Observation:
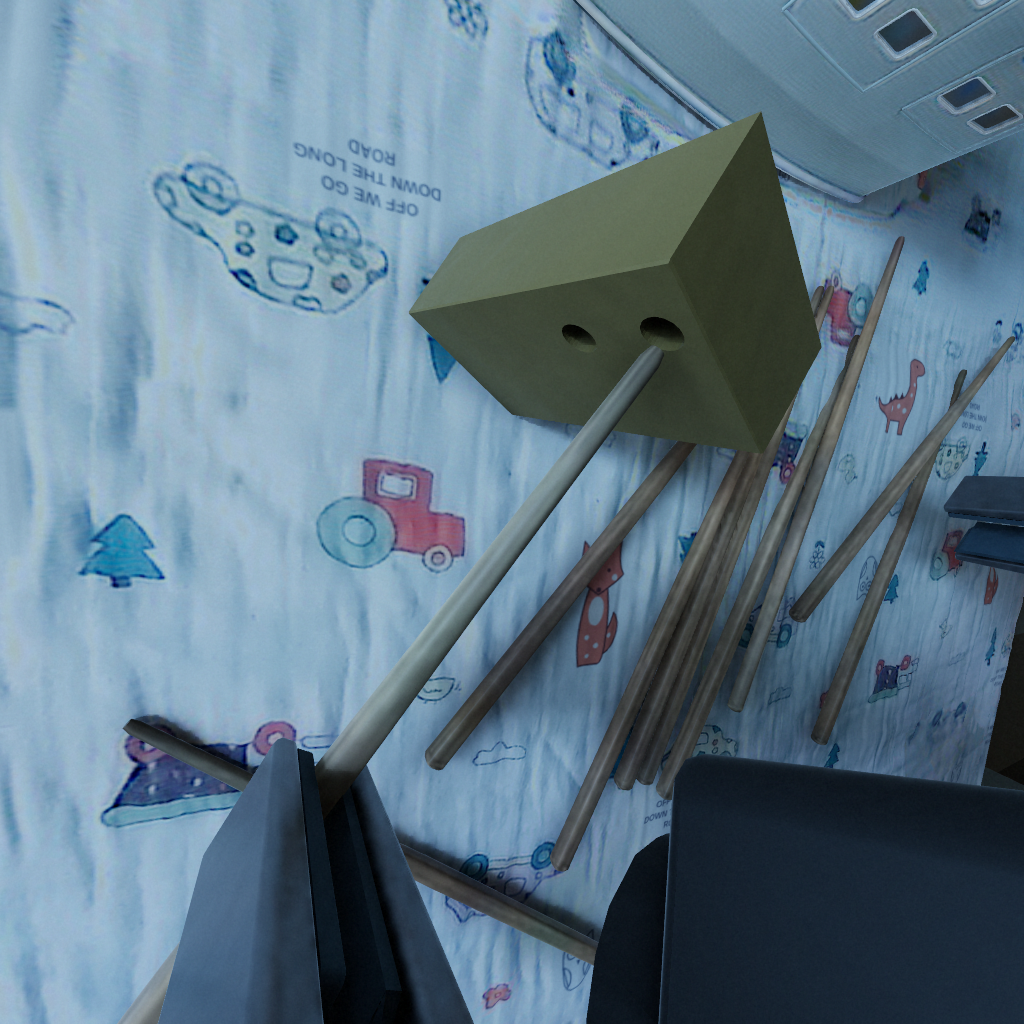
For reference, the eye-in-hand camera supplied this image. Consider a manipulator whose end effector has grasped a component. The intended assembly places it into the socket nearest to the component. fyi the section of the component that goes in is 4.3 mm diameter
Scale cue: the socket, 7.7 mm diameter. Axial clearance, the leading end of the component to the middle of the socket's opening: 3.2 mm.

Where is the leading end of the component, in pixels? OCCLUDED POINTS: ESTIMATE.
(657,350)
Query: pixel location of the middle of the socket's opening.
(661,334)
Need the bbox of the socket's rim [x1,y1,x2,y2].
[640, 316, 684, 351]
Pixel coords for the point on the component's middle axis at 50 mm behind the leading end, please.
(470,596)
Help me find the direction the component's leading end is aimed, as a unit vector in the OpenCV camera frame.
[0.60, -0.79, -0.07]
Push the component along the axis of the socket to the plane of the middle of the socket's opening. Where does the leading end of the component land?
(667,334)
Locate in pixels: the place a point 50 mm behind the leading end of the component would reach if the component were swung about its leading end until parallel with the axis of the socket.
(492,625)
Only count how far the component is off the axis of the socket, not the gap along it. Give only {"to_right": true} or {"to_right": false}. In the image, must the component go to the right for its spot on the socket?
{"to_right": false}
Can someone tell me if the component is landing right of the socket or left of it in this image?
It's landing right of it.
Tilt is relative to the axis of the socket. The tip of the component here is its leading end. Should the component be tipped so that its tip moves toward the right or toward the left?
Its tip should move toward the left.
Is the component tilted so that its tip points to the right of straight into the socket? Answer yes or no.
yes
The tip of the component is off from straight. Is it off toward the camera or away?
toward
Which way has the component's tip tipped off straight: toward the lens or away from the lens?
Toward the lens, by 10°.
